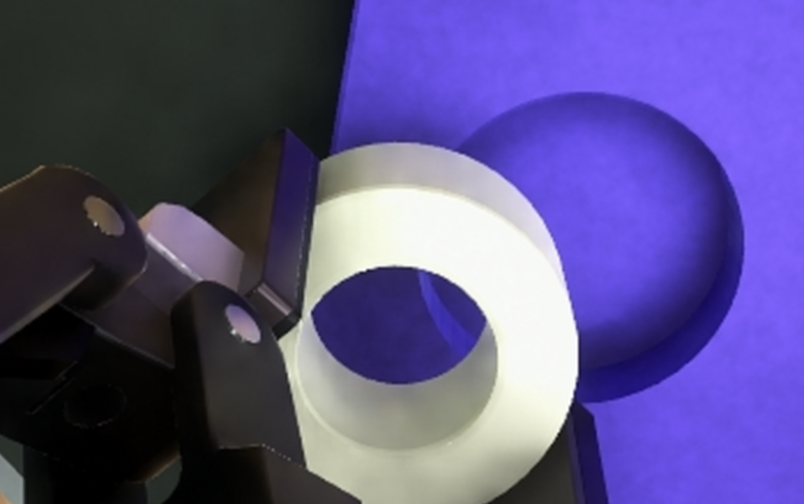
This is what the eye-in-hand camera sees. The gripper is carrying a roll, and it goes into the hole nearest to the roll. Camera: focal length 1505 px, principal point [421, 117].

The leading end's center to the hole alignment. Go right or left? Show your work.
Leading end at [399, 300], hole at [580, 252]
Gap along the axis ≈ 14.0 mm
Pushed straight in, it lands at [402, 263]
Its miss has a component of 178.4 px left
Scale that way ≈ 7.12 px/mm
Offset = 178.4 / 7.12 = 25.1 mm
Answer: Right
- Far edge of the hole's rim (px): [591, 403]
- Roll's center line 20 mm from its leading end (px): [396, 363]
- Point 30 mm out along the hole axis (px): [602, 335]
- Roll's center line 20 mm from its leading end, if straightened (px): [394, 362]
